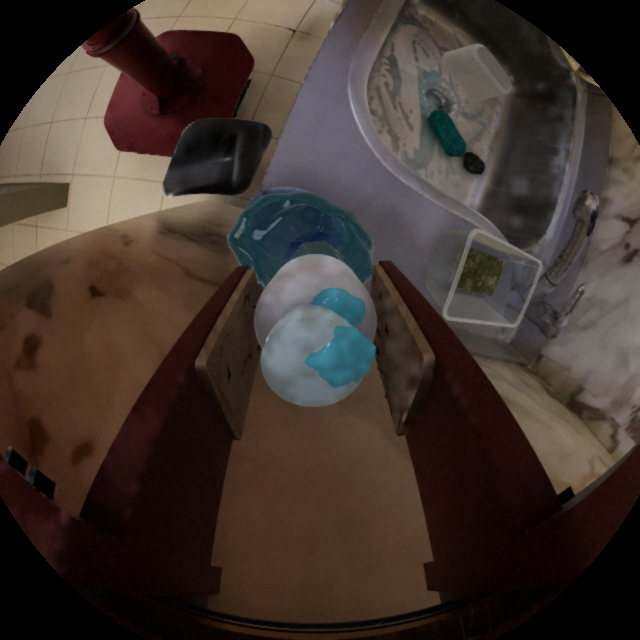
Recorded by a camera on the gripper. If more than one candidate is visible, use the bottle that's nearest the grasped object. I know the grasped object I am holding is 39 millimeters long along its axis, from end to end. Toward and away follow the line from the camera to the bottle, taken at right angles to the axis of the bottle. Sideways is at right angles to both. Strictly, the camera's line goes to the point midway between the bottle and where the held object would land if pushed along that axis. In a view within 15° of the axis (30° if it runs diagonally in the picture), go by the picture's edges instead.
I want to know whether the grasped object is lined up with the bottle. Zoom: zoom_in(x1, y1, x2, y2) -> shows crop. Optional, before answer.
zoom_in(220, 190, 430, 400)
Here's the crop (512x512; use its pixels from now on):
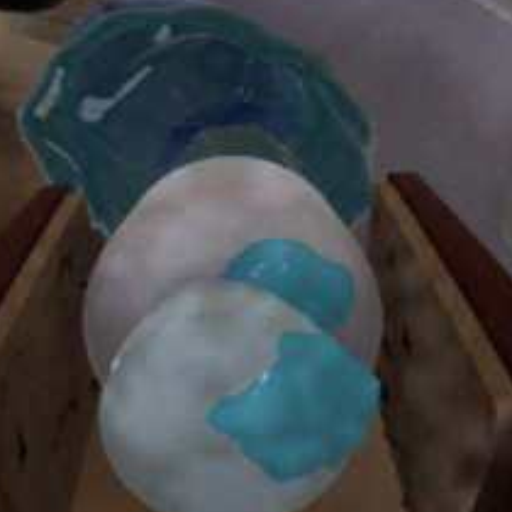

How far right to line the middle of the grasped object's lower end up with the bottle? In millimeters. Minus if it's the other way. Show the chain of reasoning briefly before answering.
Leading end at (232, 274), bottle at (255, 224)
Gap along the axis ≈ 17.6 mm
Pushed straight on, it lands at (212, 226)
Its miss has a component of 38.7 px left
Scale that way ≈ 6.34 px/mm
Offset = 38.7 / 6.34 = 6.1 mm
Answer: +6.1

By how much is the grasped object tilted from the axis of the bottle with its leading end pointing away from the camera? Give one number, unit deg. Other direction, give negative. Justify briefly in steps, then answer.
Leading end at (232, 274)
30 mm back along its center line: (232, 377)
If it were straight, that would be at (291, 416)
The difference has a component of 55.5 px towards the camera
At about 8.86 px/mm, that's 55.5 / 8.86 = 6.3 mm
Its tail end leans asin(6.3 / 30) = 12° that way, so its leading end points away from the camera
Answer: +12

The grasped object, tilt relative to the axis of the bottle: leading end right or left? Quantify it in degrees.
6° right

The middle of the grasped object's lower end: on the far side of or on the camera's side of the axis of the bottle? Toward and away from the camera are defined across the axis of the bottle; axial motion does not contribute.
camera's side

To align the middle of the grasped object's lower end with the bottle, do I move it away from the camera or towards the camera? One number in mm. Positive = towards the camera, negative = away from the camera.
-3.0
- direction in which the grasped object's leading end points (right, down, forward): [-0.02, -0.36, 0.93]
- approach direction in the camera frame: [-0.19, -0.49, 0.85]
